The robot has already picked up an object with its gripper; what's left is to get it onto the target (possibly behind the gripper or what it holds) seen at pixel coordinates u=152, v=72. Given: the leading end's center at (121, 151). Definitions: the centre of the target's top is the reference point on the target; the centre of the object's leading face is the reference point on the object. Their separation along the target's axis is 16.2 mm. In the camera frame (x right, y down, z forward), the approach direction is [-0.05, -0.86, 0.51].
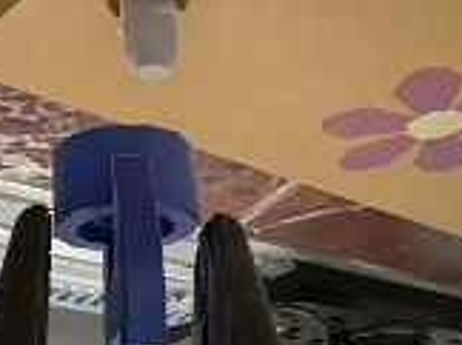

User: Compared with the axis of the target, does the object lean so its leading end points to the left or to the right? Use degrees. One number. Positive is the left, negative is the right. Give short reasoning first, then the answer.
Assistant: Leading end at (121, 151)
20 mm back along its center line: (129, 282)
If it were straight, that would be at (129, 279)
The difference has a component of 1.0 px to the left
At about 7.13 px/mm, that's 1.0 / 7.13 = 0.1 mm
Its tail end leans asin(0.1 / 20) = 0° that way
=> 0

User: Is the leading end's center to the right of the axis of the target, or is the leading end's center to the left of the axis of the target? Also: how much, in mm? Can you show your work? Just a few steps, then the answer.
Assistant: Leading end at (121, 151), target at (152, 72)
Gap along the axis ≈ 16.2 mm
Pushed straight on, it lands at (116, 61)
Its miss has a component of 35.5 px to the left
Scale that way ≈ 6.18 px/mm
Offset = 35.5 / 6.18 = 5.7 mm
=> left, 5.7 mm

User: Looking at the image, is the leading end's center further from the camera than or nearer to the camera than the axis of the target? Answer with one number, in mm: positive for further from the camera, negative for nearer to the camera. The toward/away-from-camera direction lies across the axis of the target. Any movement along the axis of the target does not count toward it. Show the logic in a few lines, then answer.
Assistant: Leading end at (121, 151), target at (152, 72)
Gap along the axis ≈ 16.2 mm
Pushed straight on, it lands at (116, 61)
Its miss has a component of 14.0 px nearer to the camera
Scale that way ≈ 3.27 px/mm
Offset = 14.0 / 3.27 = 4.3 mm
=> -4.3
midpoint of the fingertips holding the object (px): (124, 227)
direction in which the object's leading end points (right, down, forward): [-0.05, -0.89, 0.46]
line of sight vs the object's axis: 67 degrees
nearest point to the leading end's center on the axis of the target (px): (160, 161)
